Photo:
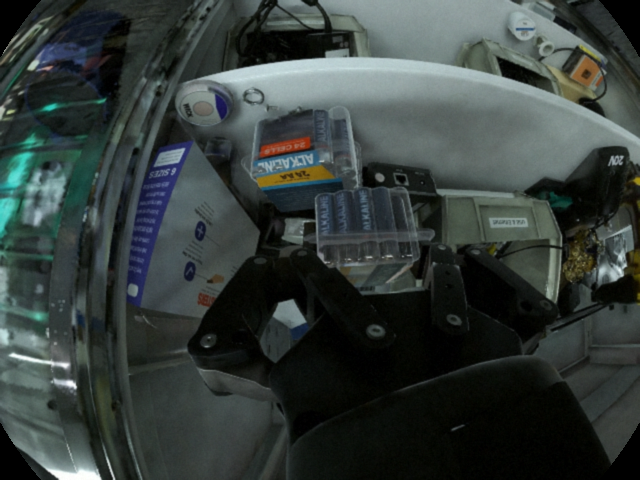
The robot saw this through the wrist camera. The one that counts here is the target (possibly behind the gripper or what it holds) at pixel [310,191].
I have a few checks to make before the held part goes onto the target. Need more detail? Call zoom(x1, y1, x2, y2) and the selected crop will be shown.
zoom(240, 40, 590, 390)
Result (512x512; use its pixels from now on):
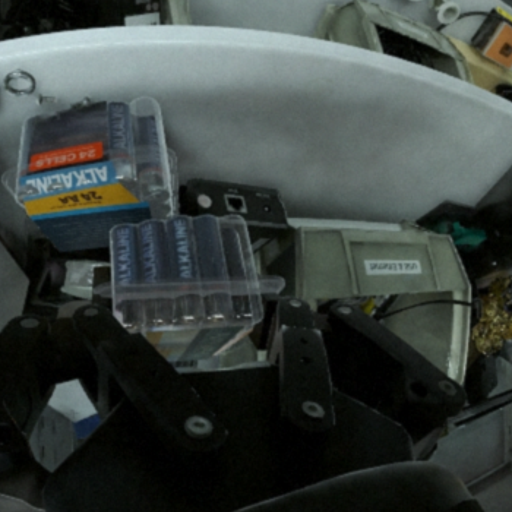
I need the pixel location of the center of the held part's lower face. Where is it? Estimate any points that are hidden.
(171, 252)
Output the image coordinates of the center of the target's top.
(103, 220)
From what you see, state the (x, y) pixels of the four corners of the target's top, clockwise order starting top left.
(11, 198), (168, 174), (174, 240), (59, 253)
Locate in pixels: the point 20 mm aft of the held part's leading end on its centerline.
(175, 293)
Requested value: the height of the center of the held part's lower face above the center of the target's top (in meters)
0.0266
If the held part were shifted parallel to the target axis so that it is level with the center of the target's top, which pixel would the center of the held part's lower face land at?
(165, 202)
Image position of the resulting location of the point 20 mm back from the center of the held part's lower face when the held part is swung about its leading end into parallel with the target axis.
(175, 294)
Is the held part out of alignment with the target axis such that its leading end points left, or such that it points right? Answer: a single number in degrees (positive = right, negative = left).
1
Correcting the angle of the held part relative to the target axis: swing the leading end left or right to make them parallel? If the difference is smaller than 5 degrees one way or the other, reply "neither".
neither
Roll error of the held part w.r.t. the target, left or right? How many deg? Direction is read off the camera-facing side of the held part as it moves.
9 degrees right
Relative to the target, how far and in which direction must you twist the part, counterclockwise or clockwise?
Twist it 9° counterclockwise.
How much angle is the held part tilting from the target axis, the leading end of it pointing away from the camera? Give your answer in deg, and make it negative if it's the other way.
5
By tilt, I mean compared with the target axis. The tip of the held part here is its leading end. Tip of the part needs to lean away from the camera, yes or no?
No
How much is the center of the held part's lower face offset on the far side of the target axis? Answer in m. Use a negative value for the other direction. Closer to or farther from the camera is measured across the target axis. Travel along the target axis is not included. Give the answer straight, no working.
-0.0149
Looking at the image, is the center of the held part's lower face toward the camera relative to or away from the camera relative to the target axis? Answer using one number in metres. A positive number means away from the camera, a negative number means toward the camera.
-0.0149
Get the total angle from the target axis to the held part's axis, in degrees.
5
